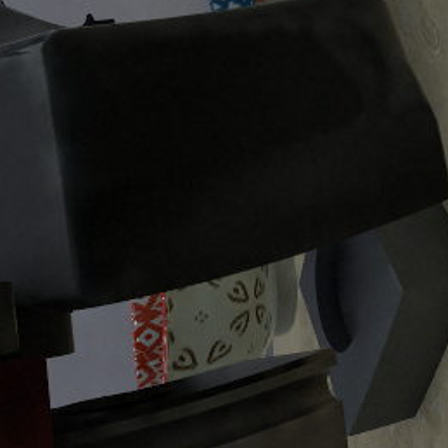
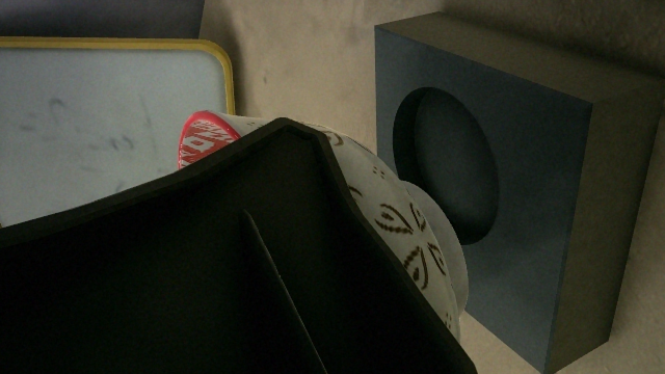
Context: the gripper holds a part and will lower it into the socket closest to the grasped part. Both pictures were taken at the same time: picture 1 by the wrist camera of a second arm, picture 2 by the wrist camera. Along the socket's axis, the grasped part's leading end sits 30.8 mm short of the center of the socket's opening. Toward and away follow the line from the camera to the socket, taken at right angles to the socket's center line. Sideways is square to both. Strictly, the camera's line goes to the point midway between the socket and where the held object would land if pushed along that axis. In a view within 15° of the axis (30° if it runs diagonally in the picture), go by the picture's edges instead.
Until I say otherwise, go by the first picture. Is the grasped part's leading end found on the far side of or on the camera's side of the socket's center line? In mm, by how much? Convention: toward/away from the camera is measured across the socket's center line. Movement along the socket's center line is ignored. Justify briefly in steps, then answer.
The first picture: leading end at (283, 279), socket at (334, 289)
The second picture: leading end at (419, 251), socket at (440, 167)
Let g be the gap along the axis, d the offset away from the first picture's camera, and s the offset downward in the first picture
s ≈ -10.2 mm
In the first picture it looks 21.1 mm out along the axis: 0.95 g + 0.3 d = 21.1
In the second picture it looks 23.2 mm across the axis (down is positive): -0.96 d + 0.27 s = 23.2
Solving: g = 30.7 mm, d = -27.0 mm
Answer: 27.0 mm to the camera's side
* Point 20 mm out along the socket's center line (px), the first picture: (292, 300)
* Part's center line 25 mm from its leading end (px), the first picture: (225, 292)
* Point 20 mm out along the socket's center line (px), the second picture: (396, 183)
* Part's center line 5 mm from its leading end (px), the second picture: (406, 256)
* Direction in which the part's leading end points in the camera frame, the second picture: [0.86, -0.28, 0.42]
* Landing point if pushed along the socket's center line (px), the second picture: (490, 221)
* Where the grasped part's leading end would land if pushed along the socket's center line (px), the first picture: (351, 263)

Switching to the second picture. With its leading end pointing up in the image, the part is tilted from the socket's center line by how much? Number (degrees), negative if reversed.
-1

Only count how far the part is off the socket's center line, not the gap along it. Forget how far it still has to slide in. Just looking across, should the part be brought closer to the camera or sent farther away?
farther away

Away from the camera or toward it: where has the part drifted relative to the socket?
Toward it
